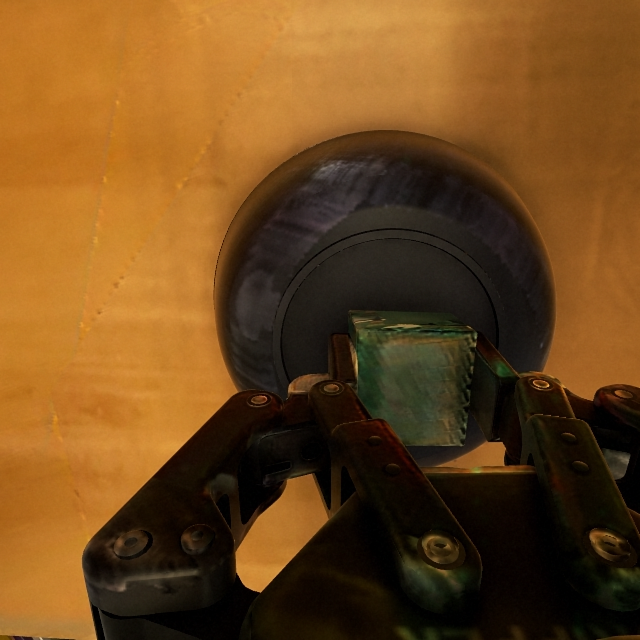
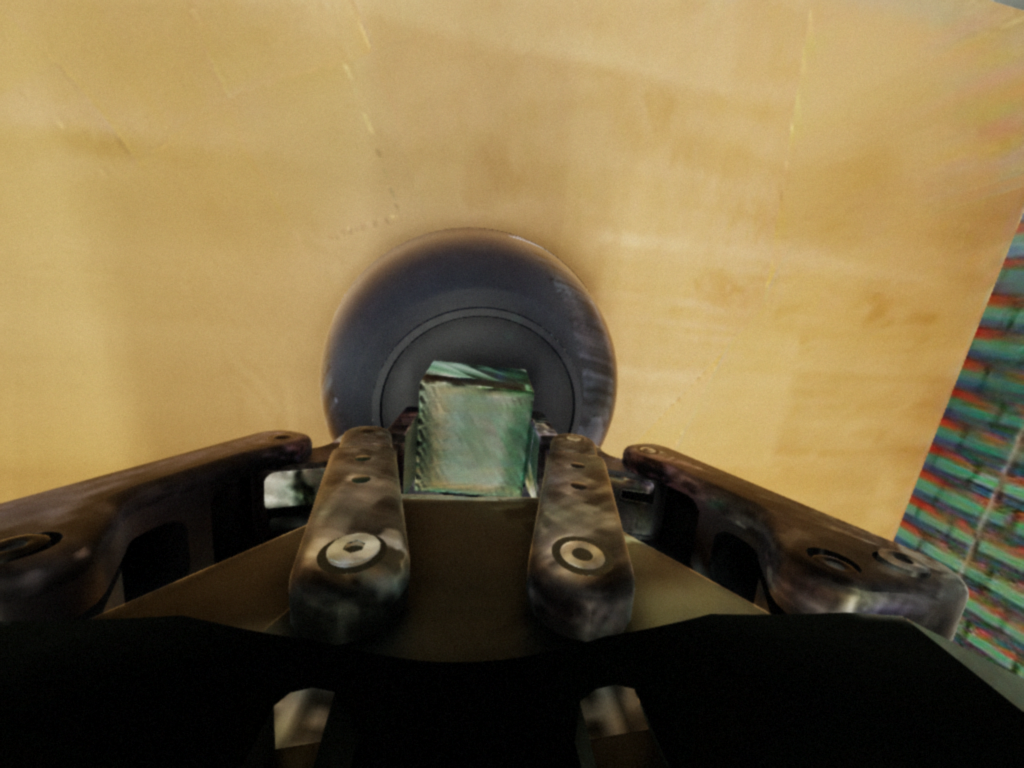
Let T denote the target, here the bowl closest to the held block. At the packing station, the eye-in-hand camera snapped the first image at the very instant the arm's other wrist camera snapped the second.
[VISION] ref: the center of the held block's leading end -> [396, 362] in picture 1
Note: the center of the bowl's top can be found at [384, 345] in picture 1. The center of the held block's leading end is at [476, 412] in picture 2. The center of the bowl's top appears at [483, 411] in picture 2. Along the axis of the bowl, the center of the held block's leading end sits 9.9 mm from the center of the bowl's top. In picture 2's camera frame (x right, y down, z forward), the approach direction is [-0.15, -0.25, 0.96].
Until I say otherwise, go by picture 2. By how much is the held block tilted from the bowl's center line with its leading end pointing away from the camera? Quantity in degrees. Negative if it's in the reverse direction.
0

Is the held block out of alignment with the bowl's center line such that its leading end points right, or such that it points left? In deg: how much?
right, 5°

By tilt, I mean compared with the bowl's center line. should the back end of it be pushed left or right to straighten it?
right

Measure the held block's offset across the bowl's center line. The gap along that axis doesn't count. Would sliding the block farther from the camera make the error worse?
No

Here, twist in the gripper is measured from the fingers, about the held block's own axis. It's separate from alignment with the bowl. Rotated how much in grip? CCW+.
-2°

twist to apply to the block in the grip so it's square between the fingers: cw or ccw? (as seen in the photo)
ccw
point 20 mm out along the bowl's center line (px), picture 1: [388, 364]
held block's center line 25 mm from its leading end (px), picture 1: [409, 388]
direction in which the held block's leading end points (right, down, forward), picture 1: [-0.02, -0.26, 0.97]
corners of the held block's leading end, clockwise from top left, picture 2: [433, 360], [528, 369], [516, 459], [427, 453]
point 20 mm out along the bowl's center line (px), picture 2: [487, 428]
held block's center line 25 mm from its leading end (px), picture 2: [474, 437]
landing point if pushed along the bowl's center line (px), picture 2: [475, 404]
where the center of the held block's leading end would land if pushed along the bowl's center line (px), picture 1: [394, 352]
